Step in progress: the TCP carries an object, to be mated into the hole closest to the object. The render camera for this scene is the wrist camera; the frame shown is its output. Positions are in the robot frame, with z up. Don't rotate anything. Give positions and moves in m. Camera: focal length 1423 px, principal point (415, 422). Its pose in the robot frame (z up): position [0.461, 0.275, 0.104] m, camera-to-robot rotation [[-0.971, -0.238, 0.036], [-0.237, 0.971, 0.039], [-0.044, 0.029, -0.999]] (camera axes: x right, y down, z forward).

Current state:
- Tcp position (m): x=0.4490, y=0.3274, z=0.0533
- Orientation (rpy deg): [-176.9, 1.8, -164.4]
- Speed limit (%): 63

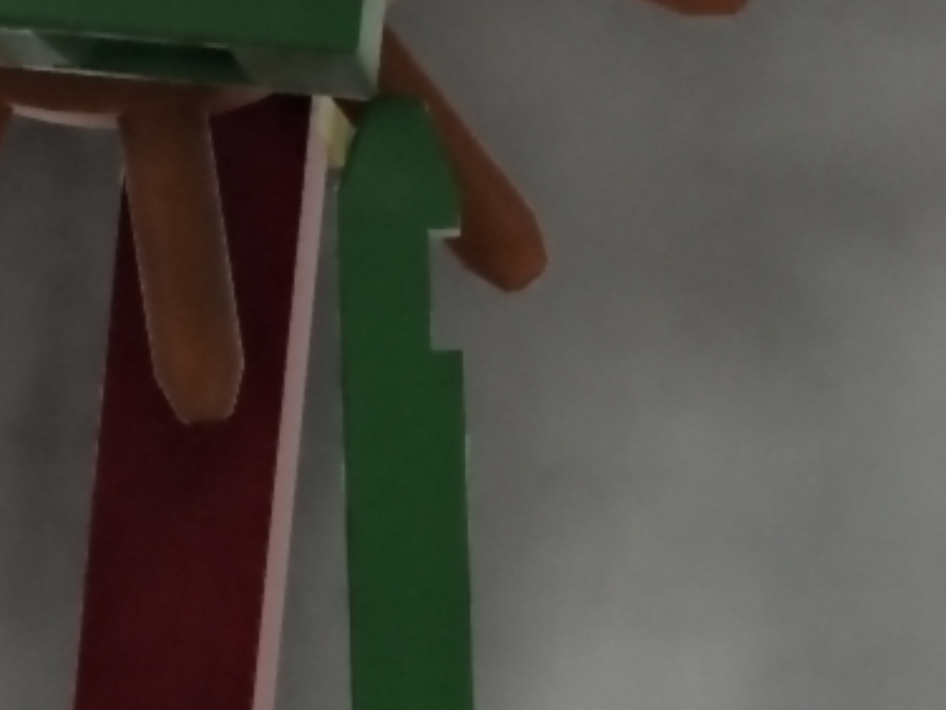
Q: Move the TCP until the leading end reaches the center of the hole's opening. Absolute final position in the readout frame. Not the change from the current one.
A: x=0.4586, y=0.3285, z=0.0556
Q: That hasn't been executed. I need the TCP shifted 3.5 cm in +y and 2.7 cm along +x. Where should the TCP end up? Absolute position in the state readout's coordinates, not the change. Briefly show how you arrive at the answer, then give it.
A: Now at x=0.4490, y=0.3274, z=0.0533
Move by x=0.0270, y=0.0350, z=0.0000
x: 0.4490 + 0.0270 = 0.4760
y: 0.3274 + 0.0350 = 0.3624
z: 0.0533 + 0.0000 = 0.0533
=> x=0.4760, y=0.3624, z=0.0533
